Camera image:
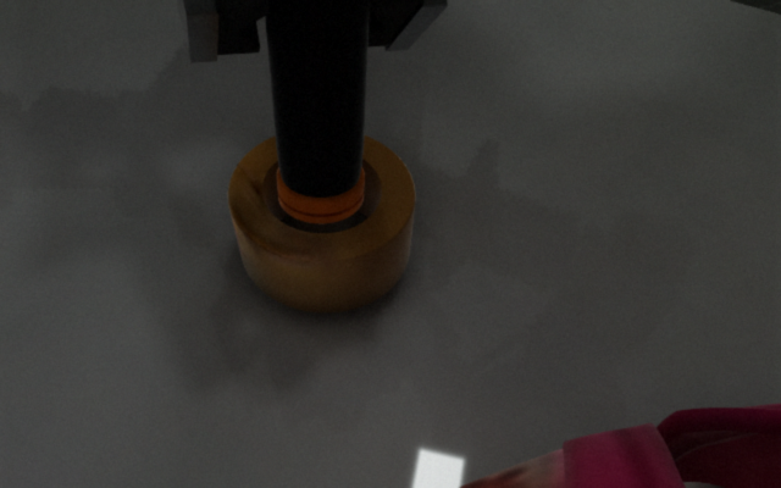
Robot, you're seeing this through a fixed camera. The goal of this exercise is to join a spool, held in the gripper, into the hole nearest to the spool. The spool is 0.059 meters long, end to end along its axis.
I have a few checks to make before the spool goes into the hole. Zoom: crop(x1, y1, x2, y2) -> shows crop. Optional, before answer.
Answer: crop(90, 20, 540, 470)
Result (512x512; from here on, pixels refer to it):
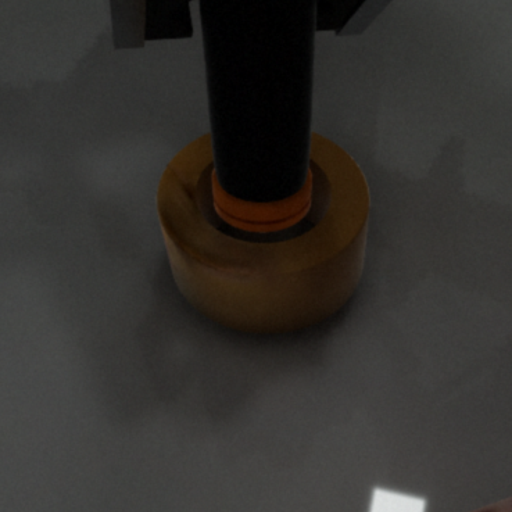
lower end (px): (262, 201)
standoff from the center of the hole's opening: 10.2 mm
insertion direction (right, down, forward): [-0.04, 0.63, 0.77]
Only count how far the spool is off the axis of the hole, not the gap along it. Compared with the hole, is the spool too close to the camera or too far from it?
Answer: Too close
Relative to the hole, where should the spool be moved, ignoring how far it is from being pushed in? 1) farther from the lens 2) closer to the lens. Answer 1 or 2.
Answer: 1
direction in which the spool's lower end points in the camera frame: [-0.06, 0.71, 0.70]
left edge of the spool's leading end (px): (213, 203)
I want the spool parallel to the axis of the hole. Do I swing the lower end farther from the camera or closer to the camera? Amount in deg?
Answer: 6° farther
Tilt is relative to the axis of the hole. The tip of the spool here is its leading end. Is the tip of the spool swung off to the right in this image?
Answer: No.
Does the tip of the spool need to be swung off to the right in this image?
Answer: Yes.
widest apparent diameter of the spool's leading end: 97 px
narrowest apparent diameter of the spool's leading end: 62 px
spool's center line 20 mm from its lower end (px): (260, 106)
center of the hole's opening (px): (264, 191)
